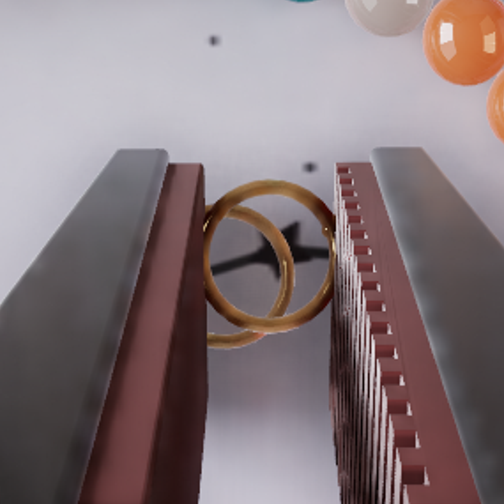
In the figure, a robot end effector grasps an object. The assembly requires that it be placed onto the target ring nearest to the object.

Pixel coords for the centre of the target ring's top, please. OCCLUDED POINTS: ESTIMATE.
[222, 272]
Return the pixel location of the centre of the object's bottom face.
[273, 255]
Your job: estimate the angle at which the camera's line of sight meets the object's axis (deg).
1
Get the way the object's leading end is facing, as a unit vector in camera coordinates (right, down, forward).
[0.02, -0.24, 0.97]
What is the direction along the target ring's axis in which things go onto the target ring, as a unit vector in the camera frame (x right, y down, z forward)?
[-0.07, -0.19, 0.98]
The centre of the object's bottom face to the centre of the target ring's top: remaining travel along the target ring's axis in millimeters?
Can't tell exactly from nearly end-on: probably 1 to 15 mm. A look from the side would help.
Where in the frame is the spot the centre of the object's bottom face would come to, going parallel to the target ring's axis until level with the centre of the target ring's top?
[268, 257]
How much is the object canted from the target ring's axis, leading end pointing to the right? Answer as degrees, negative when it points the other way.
5
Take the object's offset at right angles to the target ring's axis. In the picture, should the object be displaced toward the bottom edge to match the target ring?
Yes
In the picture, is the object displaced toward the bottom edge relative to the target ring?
No
